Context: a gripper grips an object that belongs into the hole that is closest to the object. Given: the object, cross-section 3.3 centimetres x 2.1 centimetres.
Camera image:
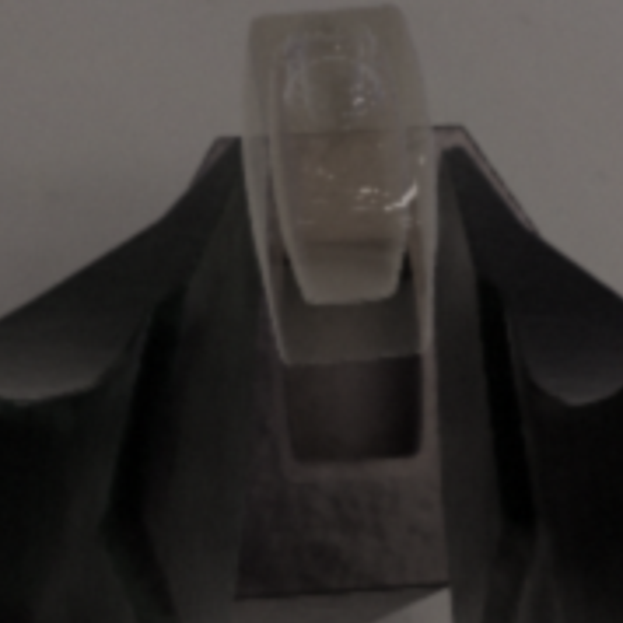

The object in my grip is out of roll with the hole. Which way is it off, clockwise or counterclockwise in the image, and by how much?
Counterclockwise, by 2°.
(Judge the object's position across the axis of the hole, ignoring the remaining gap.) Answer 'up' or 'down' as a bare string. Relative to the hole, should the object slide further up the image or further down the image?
down
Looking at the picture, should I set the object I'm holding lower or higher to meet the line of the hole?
lower
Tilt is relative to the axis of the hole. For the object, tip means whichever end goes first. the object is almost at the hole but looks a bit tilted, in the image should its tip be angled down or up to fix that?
its tip should be angled up.
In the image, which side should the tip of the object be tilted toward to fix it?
Left
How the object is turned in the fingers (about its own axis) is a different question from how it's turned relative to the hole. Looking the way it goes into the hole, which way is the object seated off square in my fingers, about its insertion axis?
Counterclockwise
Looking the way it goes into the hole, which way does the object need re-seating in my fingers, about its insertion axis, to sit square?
Clockwise
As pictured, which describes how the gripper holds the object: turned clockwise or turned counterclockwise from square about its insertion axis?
It's held turned counterclockwise from square.
